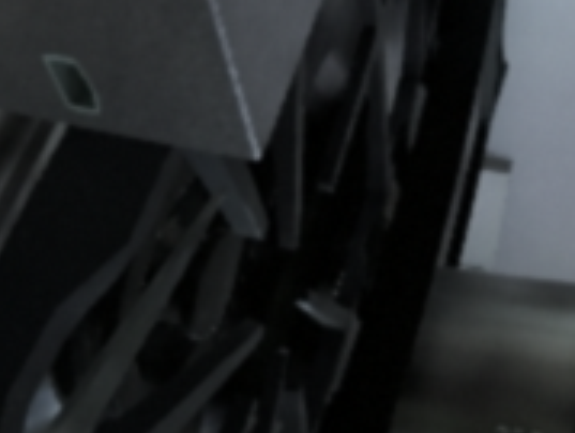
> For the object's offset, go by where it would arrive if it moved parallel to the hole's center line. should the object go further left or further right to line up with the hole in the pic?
further left
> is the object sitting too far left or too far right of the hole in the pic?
too far right
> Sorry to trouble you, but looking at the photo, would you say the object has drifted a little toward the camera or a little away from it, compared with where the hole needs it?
toward
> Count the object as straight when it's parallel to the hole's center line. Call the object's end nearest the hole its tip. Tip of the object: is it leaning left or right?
Right.
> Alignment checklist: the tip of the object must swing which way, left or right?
left
